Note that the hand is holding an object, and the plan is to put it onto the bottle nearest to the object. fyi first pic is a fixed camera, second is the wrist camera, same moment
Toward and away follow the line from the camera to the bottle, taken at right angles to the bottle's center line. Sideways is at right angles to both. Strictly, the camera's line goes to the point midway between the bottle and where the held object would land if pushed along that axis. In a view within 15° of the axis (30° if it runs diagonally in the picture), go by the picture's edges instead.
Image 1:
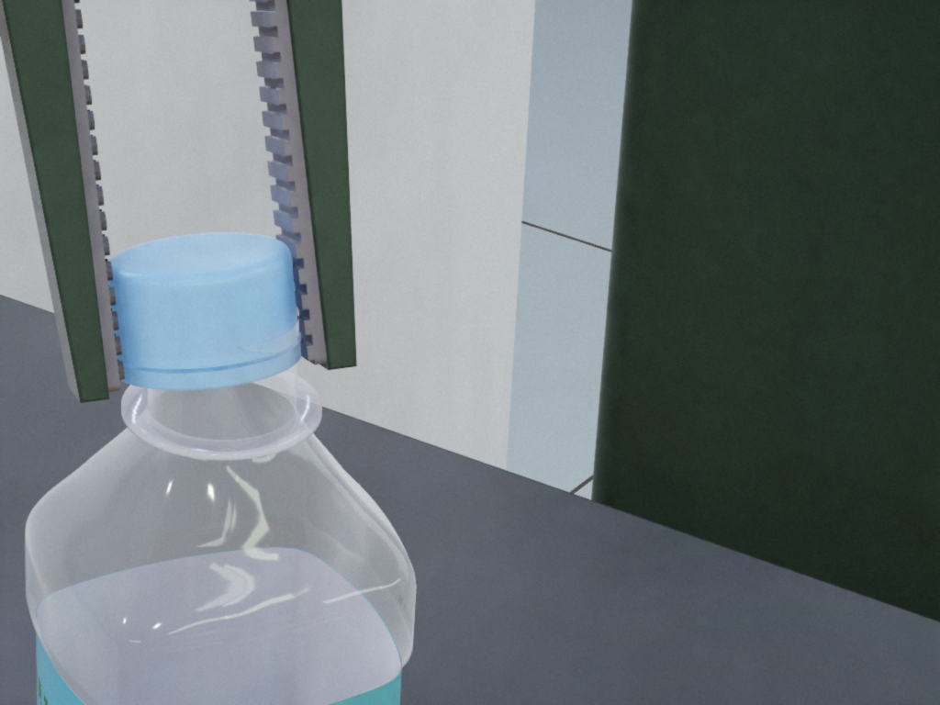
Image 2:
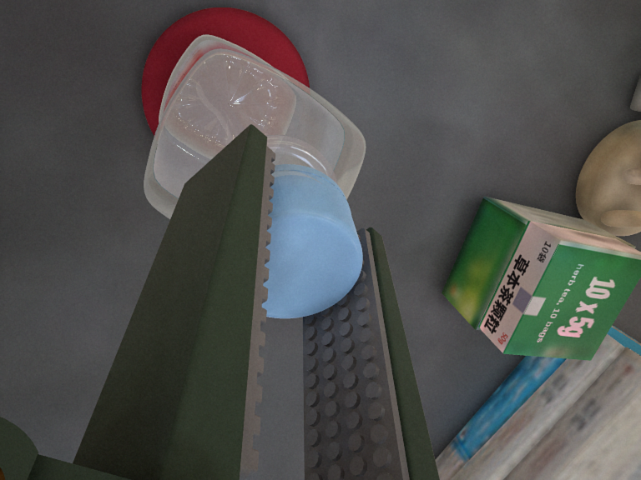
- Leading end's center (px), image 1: (208, 363)
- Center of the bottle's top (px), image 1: (221, 403)
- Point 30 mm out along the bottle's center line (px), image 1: (225, 241)
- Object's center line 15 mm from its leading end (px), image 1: (199, 276)
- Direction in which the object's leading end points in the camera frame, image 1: [0.07, 0.96, 0.28]
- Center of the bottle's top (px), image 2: (275, 201)
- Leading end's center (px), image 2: (285, 220)
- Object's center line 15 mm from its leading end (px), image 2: (291, 260)
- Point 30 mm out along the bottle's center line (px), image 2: (301, 254)
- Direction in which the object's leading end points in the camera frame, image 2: [-0.15, -0.61, 0.78]
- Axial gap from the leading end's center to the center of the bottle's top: 7 mm
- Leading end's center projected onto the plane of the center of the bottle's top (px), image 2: (280, 209)
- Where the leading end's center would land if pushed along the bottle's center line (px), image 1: (207, 401)
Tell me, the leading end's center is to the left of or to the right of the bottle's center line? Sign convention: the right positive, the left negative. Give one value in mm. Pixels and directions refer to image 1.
-2
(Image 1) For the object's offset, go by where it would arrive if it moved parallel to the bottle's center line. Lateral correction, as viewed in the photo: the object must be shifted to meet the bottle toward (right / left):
Right
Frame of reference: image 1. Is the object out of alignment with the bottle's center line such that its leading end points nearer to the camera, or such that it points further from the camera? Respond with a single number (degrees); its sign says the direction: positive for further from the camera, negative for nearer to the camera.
-12
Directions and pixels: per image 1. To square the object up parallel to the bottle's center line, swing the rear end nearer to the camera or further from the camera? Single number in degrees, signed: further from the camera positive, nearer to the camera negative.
-12
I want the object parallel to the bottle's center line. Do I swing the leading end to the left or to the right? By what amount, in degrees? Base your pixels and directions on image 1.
Left, 6 degrees
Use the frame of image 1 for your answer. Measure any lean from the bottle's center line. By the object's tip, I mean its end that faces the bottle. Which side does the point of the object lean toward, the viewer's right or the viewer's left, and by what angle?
The viewer's right, 6°
